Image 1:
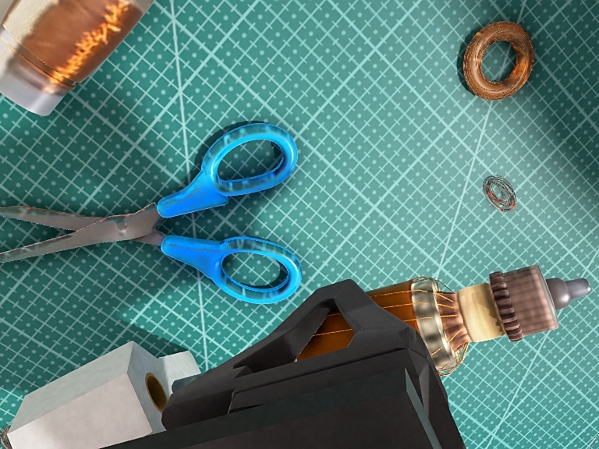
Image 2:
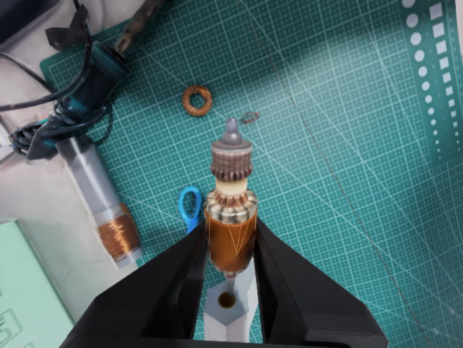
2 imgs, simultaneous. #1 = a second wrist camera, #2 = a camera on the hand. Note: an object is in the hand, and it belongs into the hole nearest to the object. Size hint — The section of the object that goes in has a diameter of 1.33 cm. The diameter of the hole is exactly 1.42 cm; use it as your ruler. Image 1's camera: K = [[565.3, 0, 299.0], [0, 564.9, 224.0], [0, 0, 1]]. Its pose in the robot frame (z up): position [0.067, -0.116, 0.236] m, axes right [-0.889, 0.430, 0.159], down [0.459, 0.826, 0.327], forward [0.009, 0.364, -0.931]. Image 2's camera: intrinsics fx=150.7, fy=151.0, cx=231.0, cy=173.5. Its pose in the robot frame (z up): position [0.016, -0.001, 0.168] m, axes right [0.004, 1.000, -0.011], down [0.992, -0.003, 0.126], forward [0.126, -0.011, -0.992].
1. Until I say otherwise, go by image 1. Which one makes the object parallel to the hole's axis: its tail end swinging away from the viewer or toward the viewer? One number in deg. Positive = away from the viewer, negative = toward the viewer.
18

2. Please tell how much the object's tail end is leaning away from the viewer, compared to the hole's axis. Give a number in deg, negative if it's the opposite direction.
-18

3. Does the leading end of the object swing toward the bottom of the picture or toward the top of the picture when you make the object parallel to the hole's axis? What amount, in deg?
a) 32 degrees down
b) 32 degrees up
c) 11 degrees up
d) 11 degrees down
d

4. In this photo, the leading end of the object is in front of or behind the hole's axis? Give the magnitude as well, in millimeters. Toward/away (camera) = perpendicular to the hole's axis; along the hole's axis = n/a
behind, 3.5 mm

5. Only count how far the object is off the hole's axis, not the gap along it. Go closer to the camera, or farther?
Closer.

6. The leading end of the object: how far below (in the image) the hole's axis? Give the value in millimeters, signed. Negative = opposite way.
1.8

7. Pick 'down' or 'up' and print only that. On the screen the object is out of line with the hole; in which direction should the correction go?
up

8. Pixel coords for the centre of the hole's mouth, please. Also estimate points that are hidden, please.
[157, 392]

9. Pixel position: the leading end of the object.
[175, 388]

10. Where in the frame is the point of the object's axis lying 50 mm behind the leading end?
[288, 360]

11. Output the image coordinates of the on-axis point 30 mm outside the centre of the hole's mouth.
[225, 357]

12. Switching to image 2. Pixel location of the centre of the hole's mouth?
[226, 299]

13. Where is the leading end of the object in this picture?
[230, 291]

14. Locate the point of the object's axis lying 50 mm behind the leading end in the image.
[230, 258]

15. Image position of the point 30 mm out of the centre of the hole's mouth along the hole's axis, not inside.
[226, 269]

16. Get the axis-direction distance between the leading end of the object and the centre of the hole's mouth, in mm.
5.9 mm

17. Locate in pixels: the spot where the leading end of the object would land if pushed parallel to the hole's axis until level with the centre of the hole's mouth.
[230, 297]

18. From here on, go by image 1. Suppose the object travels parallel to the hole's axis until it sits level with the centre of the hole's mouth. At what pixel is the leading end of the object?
[161, 395]
